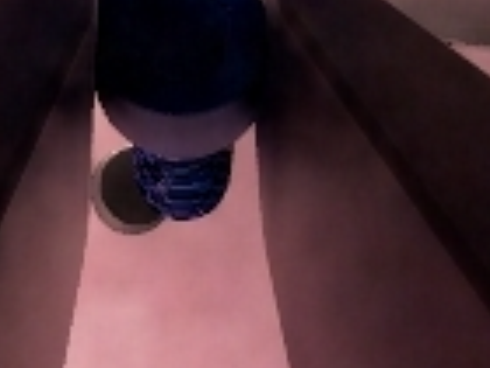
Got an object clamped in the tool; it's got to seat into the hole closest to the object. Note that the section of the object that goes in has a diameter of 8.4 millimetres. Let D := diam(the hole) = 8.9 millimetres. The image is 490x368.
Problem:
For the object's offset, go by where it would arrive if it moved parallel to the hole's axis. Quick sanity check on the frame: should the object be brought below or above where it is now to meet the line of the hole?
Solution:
Below

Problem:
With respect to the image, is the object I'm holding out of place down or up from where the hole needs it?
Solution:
up

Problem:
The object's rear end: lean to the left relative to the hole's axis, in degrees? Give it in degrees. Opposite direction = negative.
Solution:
-1

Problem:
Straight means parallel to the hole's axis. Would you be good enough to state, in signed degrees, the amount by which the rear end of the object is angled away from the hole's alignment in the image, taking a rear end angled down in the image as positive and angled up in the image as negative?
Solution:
-22°
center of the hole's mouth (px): x=132, y=190
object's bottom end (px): x=182, y=173
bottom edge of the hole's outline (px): x=132, y=234

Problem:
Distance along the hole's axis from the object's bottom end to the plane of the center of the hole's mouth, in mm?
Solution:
Can't tell exactly from nearly end-on: about 21 to 38 mm. A look from the side would help.
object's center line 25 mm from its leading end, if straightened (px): x=178, y=183
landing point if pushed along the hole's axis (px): x=185, y=164
